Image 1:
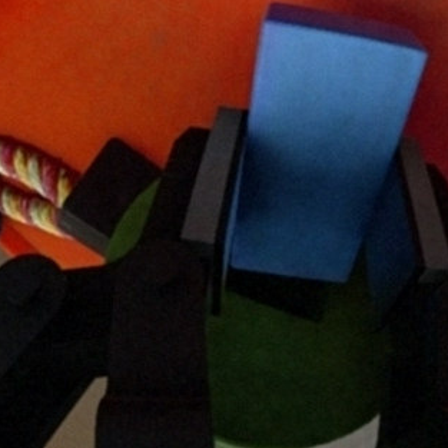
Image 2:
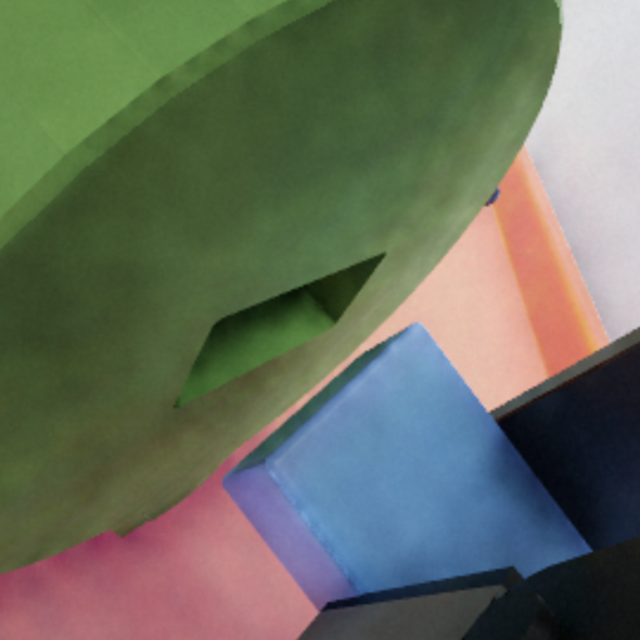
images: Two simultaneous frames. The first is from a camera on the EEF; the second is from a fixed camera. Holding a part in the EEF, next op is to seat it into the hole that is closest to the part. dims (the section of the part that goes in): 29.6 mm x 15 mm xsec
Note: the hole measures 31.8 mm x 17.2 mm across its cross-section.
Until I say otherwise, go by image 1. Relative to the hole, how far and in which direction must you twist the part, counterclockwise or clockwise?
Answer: Twist it 11° clockwise.
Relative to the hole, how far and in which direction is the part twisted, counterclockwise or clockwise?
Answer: It's twisted 11° counterclockwise.
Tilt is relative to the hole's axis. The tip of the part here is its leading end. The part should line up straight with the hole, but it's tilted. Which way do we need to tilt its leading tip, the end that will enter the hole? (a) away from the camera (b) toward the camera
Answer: a
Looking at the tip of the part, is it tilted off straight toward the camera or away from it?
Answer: Toward
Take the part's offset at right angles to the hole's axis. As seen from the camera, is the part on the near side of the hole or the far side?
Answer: far
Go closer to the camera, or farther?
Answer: Closer.
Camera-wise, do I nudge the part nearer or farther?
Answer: nearer
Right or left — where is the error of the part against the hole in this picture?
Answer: Right
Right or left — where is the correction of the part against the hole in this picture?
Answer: Left
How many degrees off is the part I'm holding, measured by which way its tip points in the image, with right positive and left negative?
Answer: 9°
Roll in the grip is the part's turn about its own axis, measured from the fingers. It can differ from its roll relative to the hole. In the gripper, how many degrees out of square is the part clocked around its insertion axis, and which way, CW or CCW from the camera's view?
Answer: 2° CW
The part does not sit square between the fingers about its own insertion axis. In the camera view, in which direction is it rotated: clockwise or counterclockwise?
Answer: Clockwise
